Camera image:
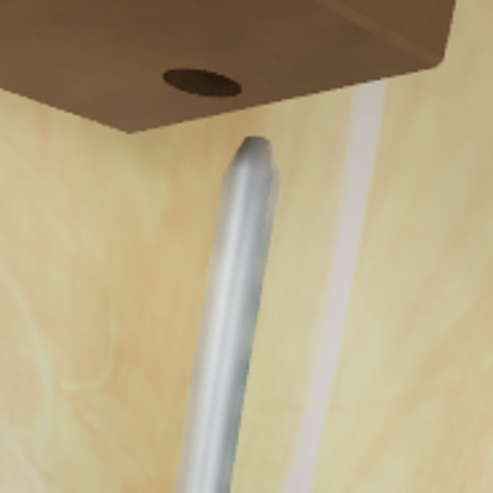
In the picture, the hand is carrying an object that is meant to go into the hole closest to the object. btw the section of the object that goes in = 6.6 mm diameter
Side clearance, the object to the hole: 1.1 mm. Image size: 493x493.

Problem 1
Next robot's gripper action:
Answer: Tilt the object's rear end 5 degrees away from the camera, pivoting on its leading end. Shift the object 7.0 mm left. Then push it straight in.
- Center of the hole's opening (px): [202, 83]
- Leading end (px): [258, 140]
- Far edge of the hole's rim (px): [201, 96]
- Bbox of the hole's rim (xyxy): [162, 68, 241, 97]
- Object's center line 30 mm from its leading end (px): [209, 413]
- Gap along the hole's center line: 4.8 mm
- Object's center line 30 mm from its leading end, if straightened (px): [212, 413]
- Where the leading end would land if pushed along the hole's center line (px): [266, 94]
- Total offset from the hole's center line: 7.0 mm
